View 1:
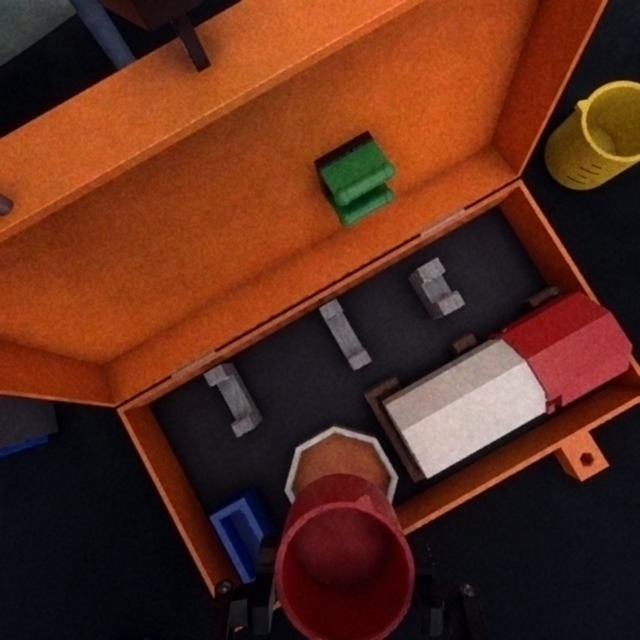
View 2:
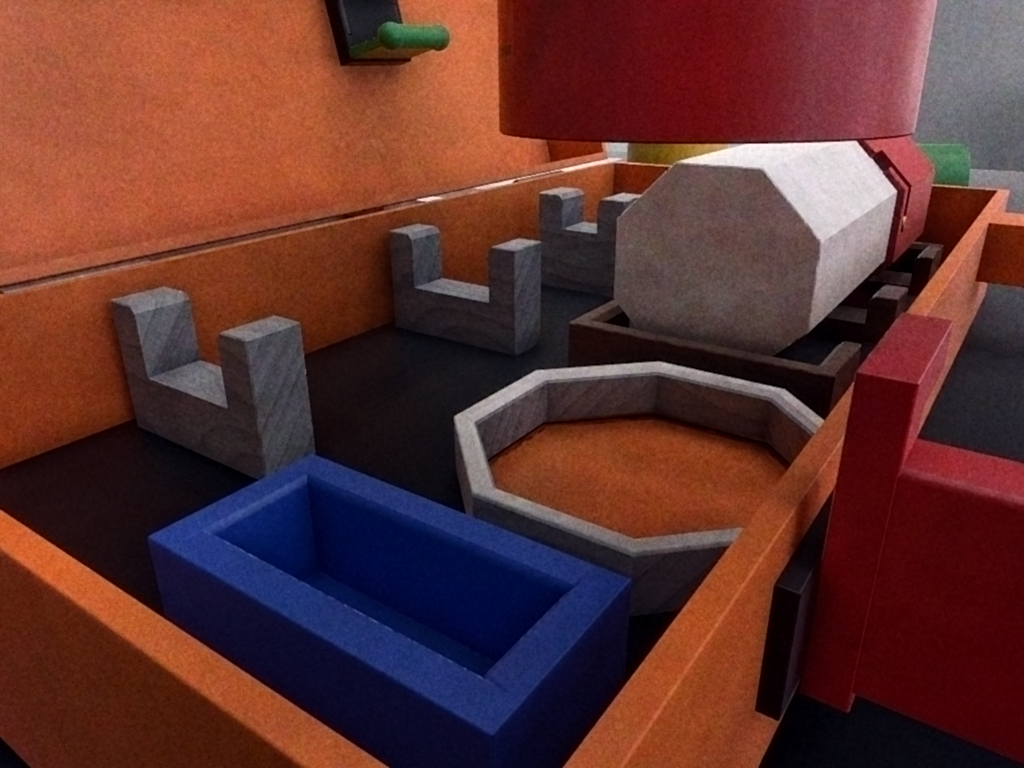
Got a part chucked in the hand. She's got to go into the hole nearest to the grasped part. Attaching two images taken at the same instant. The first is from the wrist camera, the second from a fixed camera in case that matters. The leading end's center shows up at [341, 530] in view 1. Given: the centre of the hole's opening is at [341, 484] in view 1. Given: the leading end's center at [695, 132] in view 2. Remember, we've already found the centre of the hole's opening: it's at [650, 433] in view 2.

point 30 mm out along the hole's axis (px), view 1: [341, 502]
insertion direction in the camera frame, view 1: [0.04, 0.07, 1.00]
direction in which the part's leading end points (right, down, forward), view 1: [0.03, 0.10, 1.00]
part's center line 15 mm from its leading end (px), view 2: [703, 15]
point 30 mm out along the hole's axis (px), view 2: [661, 265]
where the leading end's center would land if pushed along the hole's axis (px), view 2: [669, 448]
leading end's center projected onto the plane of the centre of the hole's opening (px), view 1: [340, 494]
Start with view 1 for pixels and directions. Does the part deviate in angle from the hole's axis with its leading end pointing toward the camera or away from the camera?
away
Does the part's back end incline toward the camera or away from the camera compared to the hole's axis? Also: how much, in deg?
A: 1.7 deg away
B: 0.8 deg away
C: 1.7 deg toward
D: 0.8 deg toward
C
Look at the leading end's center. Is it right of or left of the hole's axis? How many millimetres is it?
left, 0.5 mm
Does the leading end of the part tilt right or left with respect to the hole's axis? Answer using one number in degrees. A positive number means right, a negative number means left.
-0.7
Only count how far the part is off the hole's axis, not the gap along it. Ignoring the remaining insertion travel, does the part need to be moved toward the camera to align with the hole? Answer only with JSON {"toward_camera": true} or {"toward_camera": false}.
{"toward_camera": true}
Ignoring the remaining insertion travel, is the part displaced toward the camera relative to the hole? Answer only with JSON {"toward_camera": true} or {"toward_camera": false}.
{"toward_camera": false}
